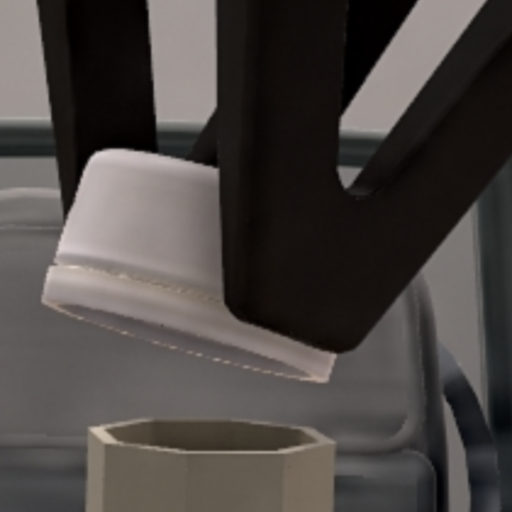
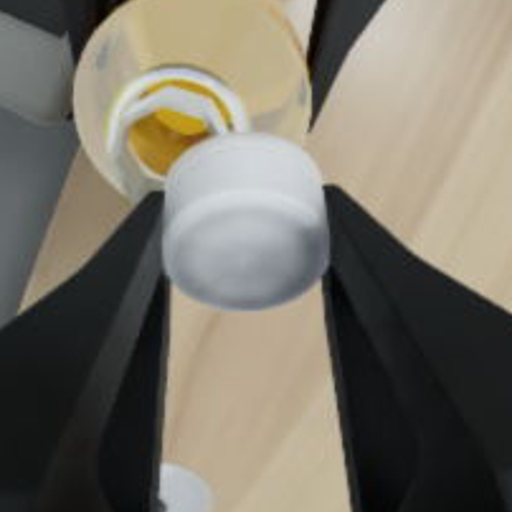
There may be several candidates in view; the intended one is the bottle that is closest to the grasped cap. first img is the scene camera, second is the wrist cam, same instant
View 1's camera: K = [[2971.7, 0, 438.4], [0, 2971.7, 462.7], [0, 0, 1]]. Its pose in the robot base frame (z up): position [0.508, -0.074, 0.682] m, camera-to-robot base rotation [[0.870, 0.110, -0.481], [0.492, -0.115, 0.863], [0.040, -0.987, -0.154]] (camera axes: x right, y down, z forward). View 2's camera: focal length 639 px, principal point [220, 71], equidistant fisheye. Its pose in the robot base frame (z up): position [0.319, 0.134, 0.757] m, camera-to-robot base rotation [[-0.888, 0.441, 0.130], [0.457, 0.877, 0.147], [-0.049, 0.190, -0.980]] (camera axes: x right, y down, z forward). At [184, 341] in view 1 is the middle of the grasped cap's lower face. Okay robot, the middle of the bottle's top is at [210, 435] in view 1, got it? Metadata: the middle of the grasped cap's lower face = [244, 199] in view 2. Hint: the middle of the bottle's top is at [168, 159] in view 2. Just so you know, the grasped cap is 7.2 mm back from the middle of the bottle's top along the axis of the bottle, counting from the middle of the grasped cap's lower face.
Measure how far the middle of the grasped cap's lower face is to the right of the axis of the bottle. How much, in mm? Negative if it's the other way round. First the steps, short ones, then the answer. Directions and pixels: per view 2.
Leading end at [244, 199], bottle at [168, 159]
Gap along the axis ≈ 7.2 mm
Pushed straight on, it lands at [244, 185]
Its miss has a component of 79.8 px right
Scale that way ≈ 5.16 px/mm
Offset = 79.8 / 5.16 = 15.5 mm
So: +15.5
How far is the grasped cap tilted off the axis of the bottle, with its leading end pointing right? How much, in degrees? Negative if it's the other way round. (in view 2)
-6
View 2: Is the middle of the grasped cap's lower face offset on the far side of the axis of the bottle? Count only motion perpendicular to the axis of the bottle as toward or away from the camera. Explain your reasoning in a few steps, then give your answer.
View 2: leading end at [244, 199], bottle at [168, 159]
View 1: leading end at [184, 341], bottle at [210, 435]
Let g be the gap along the axis, d the offset away from view 2's camera, and s the offset to the right in view 2
s ≈ 15.5 mm
In view 2 it looks 1.7 mm out along the axis: 0.35 g + 0.92 d - 0.17 s = 1.7
In view 1 it looks 9.4 mm out along the axis: 0.99 g + 0.05 d + 0.14 s = 9.4
Solving: g = 7.2 mm, d = 2.0 mm
So: yes
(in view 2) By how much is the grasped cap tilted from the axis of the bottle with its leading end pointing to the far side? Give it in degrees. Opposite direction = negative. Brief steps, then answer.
Leading end at [244, 199]
10 mm back along its center line: [245, 236]
If it were straight, that would be at [243, 221]
The difference has a component of 15.1 px to the far side
At about 5.31 px/mm, that's 15.1 / 5.31 = 2.8 mm
Its tail end leans asin(2.8 / 10) = 16° that way, so its leading end points to the near side
So: -16
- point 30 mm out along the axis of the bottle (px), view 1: [219, 121]
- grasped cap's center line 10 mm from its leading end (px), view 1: [211, 246]
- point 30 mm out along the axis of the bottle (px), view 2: [143, 223]
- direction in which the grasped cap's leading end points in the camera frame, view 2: [0.00, -0.48, 0.88]
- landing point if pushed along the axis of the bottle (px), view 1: [183, 412]
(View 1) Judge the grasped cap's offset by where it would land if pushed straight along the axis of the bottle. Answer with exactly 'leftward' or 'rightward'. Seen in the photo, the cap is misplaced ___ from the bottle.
leftward
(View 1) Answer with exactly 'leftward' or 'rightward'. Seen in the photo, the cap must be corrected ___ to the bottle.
rightward
